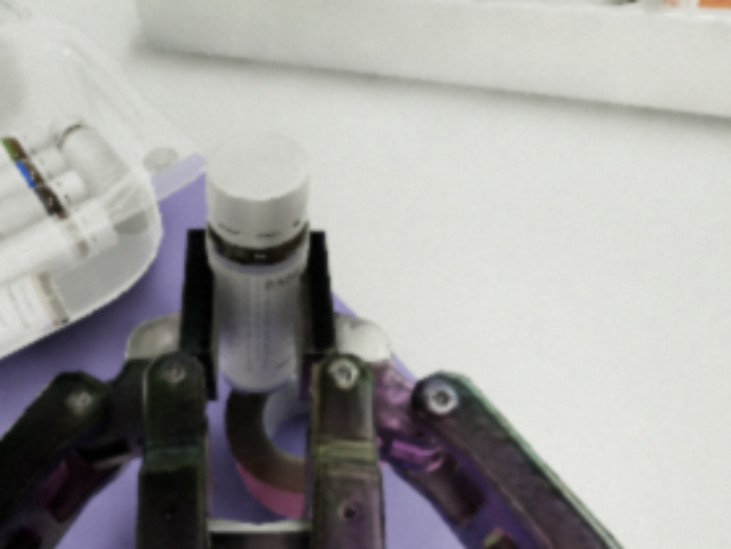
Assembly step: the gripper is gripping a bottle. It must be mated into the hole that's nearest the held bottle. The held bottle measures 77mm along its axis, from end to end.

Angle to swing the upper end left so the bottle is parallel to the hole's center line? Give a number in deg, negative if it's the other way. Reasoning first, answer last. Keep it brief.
Lower end at (257, 365)
50 mm back along its center line: (257, 254)
If it were straight, that would be at (233, 255)
The difference has a component of 23.7 px right
At about 4.21 px/mm, that's 23.7 / 4.21 = 5.6 mm
Its upper end leans asin(5.6 / 50) = 6° that way, so its lower end points left
=> 6
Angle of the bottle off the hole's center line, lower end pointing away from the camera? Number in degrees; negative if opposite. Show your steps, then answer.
Lower end at (257, 365)
50 mm back along its center line: (257, 254)
If it were straight, that would be at (233, 255)
The difference has a component of 2.1 px closer to the camera
At about 3.13 px/mm, that's 2.1 / 3.13 = 0.7 mm
Its upper end leans asin(0.7 / 50) = 1° that way, so its lower end points farther from the camera
=> 1
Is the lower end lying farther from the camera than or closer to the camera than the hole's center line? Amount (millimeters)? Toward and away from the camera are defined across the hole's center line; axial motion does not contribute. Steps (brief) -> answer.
Lower end at (257, 365), hole at (306, 414)
Gap along the axis ≈ 13.5 mm
Pushed straight in, it lands at (261, 387)
Its miss has a component of 33.8 px farther from the camera
Scale that way ≈ 2.77 px/mm
Offset = 33.8 / 2.77 = 12.2 mm
=> 12.2 mm farther
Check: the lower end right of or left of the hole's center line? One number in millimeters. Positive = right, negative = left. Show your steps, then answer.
Lower end at (257, 365), hole at (306, 414)
Gap along the axis ≈ 13.5 mm
Pushed straight in, it lands at (261, 387)
Its miss has a component of 39.3 px left
Scale that way ≈ 3.15 px/mm
Offset = 39.3 / 3.15 = 12.5 mm
=> -12.5
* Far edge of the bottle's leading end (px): (252, 334)
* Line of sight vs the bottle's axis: 32°
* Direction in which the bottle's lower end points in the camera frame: [0.03, 0.54, 0.84]
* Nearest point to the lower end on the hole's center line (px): (303, 393)
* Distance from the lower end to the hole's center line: 17.5 mm
